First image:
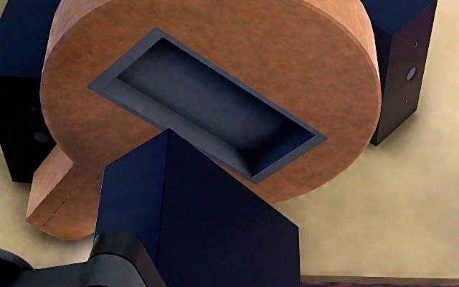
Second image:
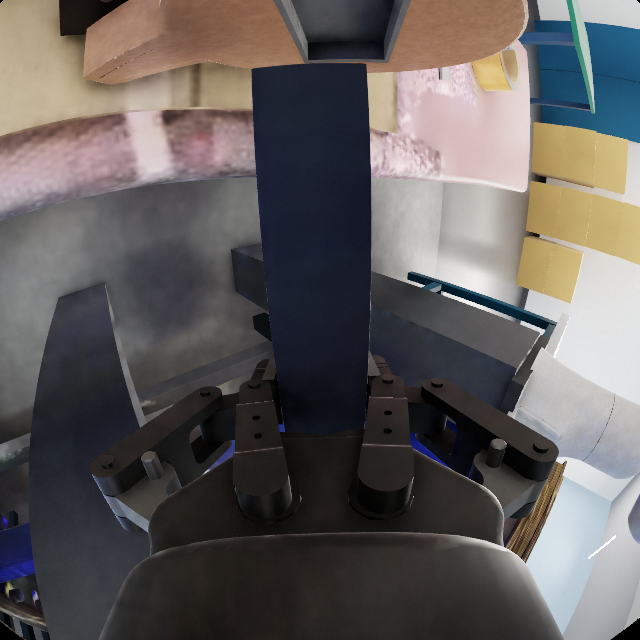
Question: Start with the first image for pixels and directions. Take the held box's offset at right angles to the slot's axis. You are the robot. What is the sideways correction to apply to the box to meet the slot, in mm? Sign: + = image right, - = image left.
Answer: +1.2 mm
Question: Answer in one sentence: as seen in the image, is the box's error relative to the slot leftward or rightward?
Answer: Its error is leftward.
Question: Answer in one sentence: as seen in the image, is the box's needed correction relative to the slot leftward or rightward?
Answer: Its needed correction is rightward.
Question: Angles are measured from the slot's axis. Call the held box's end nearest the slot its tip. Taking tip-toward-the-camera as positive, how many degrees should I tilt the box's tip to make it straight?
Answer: 2 degrees
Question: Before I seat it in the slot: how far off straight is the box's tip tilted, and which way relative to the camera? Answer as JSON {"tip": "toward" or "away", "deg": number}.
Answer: {"tip": "away", "deg": 2}
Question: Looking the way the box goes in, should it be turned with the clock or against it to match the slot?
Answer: Against it
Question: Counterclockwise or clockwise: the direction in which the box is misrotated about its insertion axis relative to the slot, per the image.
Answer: clockwise
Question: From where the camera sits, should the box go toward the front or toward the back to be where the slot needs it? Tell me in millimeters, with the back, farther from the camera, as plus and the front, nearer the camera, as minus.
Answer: -18.7 mm
